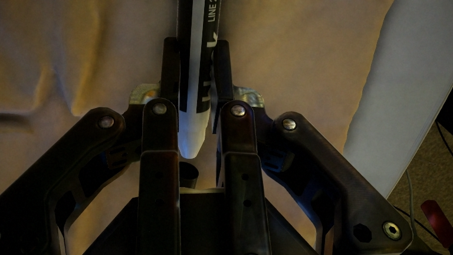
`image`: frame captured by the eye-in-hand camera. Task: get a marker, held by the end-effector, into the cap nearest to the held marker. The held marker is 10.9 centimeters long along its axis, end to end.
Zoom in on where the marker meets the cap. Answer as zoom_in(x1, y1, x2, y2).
zoom_in(130, 70, 280, 220)
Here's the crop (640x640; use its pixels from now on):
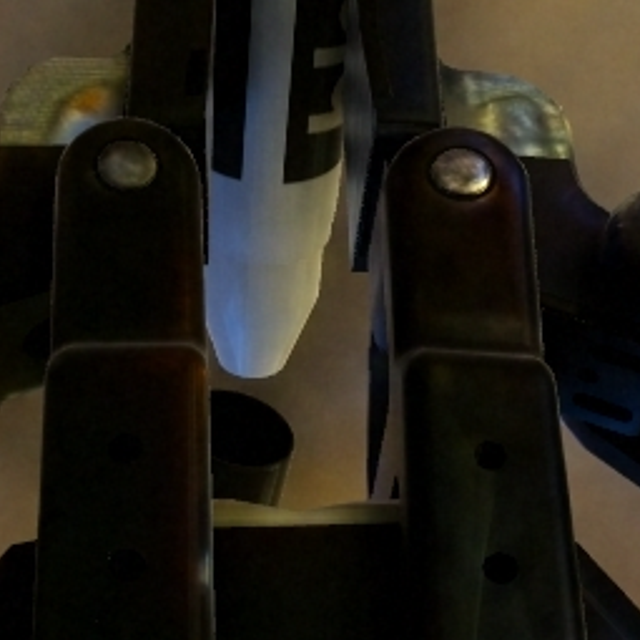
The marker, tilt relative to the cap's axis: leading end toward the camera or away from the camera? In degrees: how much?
away, 3 degrees
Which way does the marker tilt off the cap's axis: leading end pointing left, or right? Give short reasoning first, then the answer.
Leading end at [251, 357]
30 mm back along its center line: [267, 134]
If it were straight, that would be at [327, 141]
The difference has a component of 59.6 px left
At about 9.13 px/mm, that's 59.6 / 9.13 = 6.5 mm
Its rear end leans asin(6.5 / 30) = 13° that way, so its leading end points right
Final answer: right
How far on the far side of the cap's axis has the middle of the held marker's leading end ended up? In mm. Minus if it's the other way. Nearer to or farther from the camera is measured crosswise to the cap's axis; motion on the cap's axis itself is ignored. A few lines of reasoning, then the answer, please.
Leading end at [251, 357], cap at [235, 427]
Gap along the axis ≈ 14.7 mm
Pushed straight in, it lands at [218, 452]
Its miss has a component of 29.4 px toward the camera
Scale that way ≈ 4.81 px/mm
Offset = 29.4 / 4.81 = 6.1 mm
Final answer: -6.1
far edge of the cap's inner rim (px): [246, 396]
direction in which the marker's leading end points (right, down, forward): [-0.11, 0.85, 0.52]
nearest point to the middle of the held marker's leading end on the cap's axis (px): [268, 334]
